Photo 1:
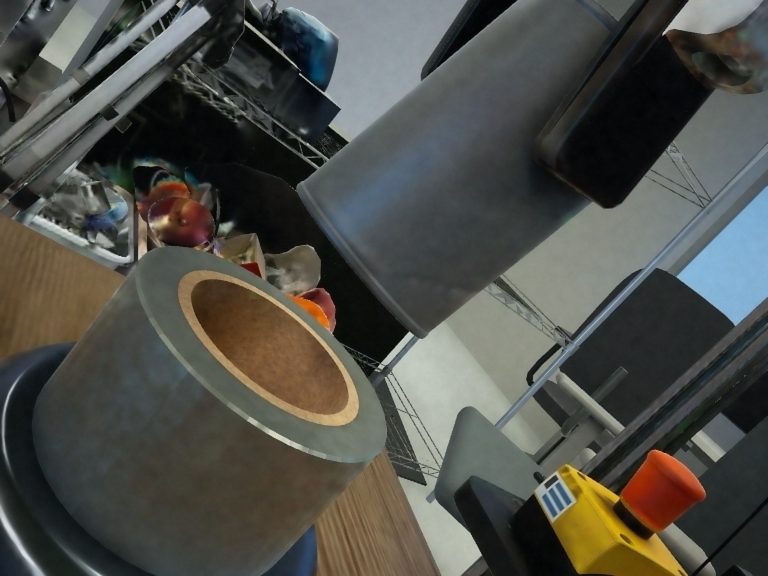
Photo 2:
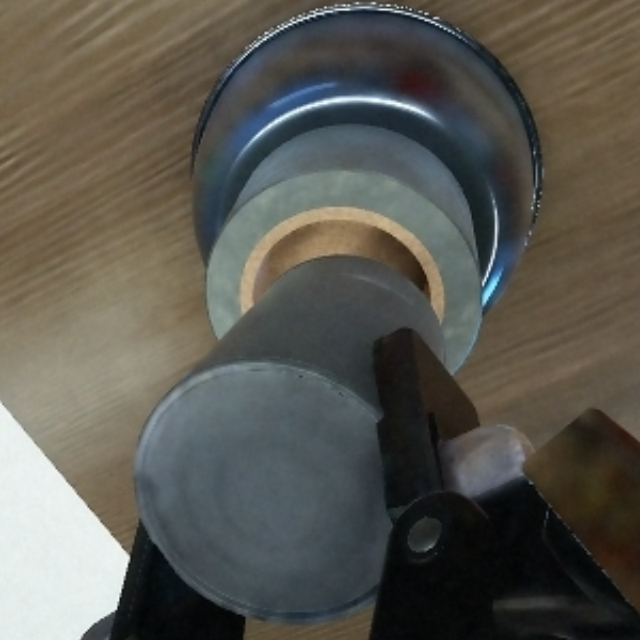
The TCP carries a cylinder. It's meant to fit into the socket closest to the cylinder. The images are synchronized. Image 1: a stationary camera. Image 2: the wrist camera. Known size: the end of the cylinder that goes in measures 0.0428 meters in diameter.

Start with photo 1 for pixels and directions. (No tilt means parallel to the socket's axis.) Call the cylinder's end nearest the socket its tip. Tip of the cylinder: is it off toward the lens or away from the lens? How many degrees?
Toward the lens, 6°

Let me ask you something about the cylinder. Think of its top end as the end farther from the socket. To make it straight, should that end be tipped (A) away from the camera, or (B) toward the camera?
B

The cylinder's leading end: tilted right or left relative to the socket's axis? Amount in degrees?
Left, 10°

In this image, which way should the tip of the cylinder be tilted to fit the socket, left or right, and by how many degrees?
Right, 10 degrees

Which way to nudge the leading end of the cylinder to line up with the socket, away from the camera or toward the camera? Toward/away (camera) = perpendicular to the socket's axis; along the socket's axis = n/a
Away

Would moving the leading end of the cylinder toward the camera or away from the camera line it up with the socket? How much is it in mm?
Away, 3 mm
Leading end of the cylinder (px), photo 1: (360, 263)
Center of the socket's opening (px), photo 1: (274, 343)
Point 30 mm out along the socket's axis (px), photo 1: (356, 246)
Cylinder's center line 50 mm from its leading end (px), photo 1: (542, 113)
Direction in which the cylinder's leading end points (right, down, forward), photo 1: [-0.77, 0.63, 0.09]
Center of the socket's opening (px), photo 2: (340, 303)
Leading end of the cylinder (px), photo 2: (345, 350)
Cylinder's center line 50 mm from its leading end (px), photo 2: (292, 456)
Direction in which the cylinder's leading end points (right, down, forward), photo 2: [0.22, -0.28, 0.93]
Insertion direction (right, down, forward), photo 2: [0.13, -0.45, 0.89]
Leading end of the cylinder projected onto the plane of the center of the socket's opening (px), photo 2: (353, 292)
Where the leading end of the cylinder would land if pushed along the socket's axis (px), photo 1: (281, 355)
